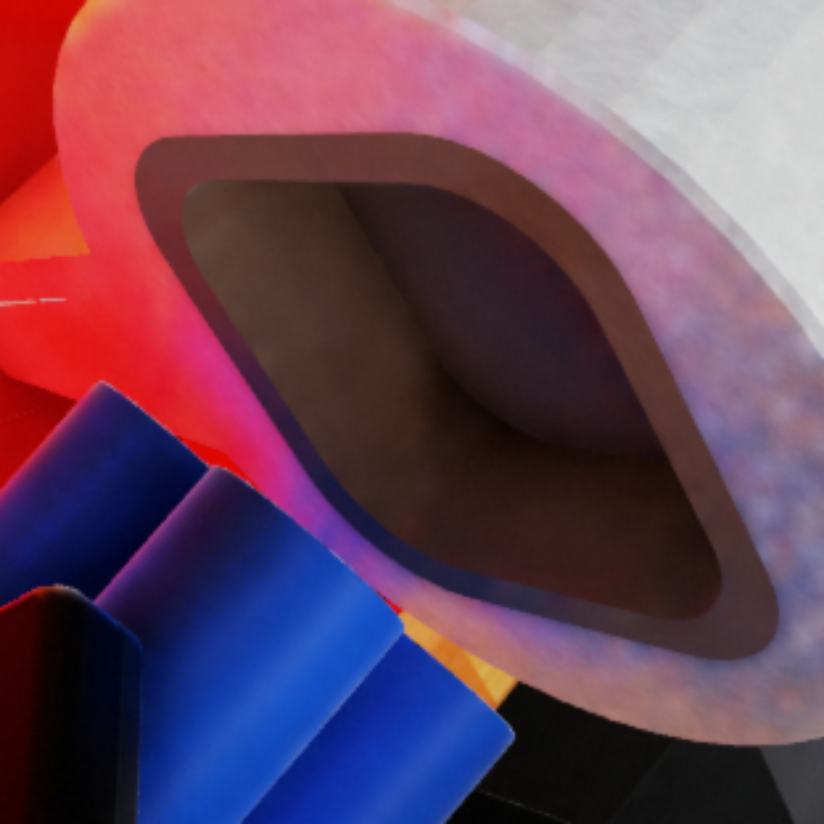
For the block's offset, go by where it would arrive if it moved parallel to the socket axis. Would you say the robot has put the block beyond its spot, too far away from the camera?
Yes
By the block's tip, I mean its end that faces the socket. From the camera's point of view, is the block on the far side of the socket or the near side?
The far side
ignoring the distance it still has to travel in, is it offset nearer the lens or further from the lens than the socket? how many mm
further from the lens, 21 mm
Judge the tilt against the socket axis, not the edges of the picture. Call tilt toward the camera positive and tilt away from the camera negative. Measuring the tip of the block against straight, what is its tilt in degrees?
+15.9°
